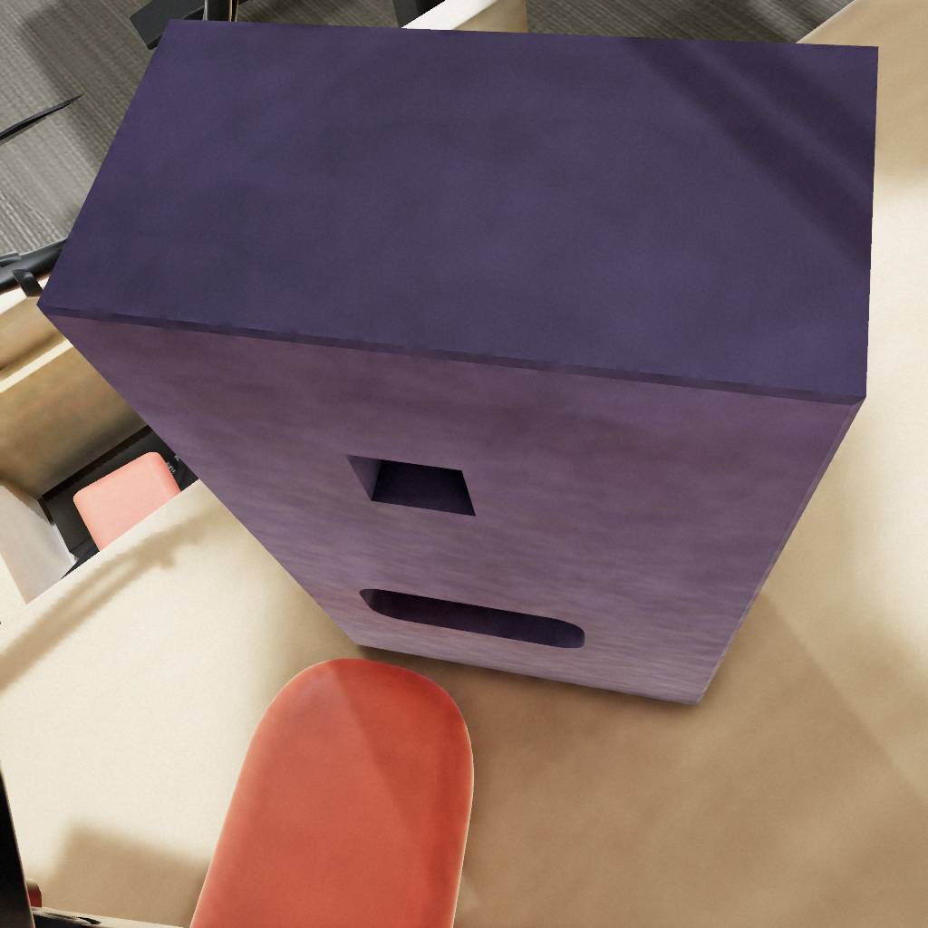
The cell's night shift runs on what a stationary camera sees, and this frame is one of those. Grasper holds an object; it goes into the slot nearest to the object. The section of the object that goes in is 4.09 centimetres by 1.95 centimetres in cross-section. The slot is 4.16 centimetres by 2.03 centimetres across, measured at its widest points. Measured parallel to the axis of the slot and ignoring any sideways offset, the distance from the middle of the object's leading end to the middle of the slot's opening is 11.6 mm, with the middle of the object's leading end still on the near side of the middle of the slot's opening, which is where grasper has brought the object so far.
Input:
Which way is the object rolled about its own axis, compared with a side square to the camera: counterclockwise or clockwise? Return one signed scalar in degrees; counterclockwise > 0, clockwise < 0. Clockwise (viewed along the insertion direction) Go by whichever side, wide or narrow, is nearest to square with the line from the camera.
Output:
4
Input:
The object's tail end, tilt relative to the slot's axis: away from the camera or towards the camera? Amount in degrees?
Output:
0°
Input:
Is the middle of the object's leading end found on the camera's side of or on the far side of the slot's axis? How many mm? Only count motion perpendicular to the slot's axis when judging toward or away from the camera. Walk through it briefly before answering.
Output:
Leading end at (385, 669), slot at (471, 619)
Gap along the axis ≈ 11.6 mm
Pushed straight in, it lands at (399, 608)
Its miss has a component of 5.7 px away from the camera
Scale that way ≈ 1.29 px/mm
Offset = 5.7 / 1.29 = 4.4 mm
Answer: Far side, 4.4 mm
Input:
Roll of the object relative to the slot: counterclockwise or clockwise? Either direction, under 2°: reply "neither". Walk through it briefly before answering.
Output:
Across its leading end, its midline runs from (330, 657) to (440, 681)
Matched to the slot, that would run from (332, 659) to (439, 679)
So it's rolled about 11° clockwise
Answer: Clockwise
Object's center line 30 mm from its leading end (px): (343, 842)
